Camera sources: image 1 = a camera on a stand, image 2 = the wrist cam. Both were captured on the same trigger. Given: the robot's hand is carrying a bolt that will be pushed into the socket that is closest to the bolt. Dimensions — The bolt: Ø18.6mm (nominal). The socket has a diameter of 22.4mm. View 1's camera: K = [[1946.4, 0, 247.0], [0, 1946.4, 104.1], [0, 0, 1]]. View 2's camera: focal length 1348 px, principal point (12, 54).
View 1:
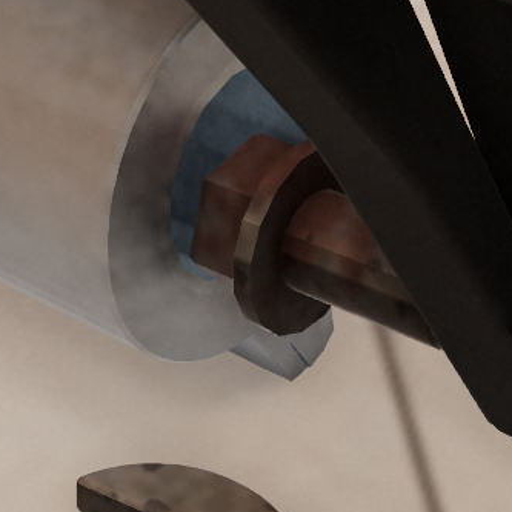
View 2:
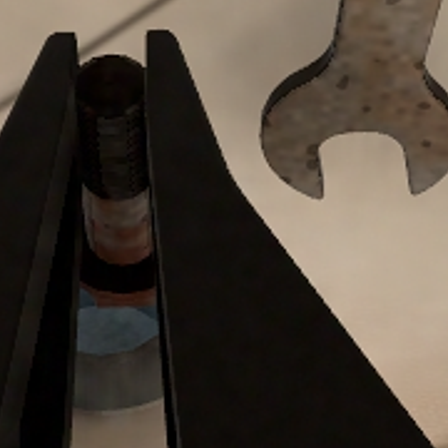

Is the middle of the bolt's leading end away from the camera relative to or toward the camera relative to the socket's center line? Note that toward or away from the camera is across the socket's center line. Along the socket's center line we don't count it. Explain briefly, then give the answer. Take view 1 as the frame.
View 1: leading end at (238, 210), socket at (247, 170)
View 2: leading end at (125, 267), socket at (101, 284)
Let g be the gap along the axis, d the offset away from view 1's camera, and s the offset downward in view 1
s ≈ 3.9 mm
In view 1 it looks 0.6 mm out along the axis: 0.84 g + 0.55 d - 0.01 s = 0.6
In view 2 it looks 3.6 mm across the axis (right is positive): -0.61 d + 0.79 s = 3.6
Solving: g = 1.3 mm, d = -0.9 mm
=> toward
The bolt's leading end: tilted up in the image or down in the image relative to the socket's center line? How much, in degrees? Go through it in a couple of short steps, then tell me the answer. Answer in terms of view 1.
Leading end at (238, 210)
10 mm back along its center line: (321, 243)
If it were straight, that would be at (320, 246)
The difference has a component of 2.8 px up in the image
At about 10.78 px/mm, that's 2.8 / 10.78 = 0.3 mm
Its rear end leans asin(0.3 / 10) = 2° that way, so its leading end points down in the image
=> down, 2°
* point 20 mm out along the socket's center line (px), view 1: (417, 240)
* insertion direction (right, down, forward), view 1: [-0.77, -0.30, 0.56]
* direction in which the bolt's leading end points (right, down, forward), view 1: [-0.78, -0.28, 0.56]
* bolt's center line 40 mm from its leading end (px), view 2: (111, 98)
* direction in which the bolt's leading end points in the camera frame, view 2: [0.11, 0.64, 0.76]
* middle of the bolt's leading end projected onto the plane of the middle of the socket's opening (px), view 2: (125, 272)
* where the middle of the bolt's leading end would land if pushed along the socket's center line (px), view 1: (227, 205)
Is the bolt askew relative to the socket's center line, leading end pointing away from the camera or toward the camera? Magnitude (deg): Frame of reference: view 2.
away, 1°
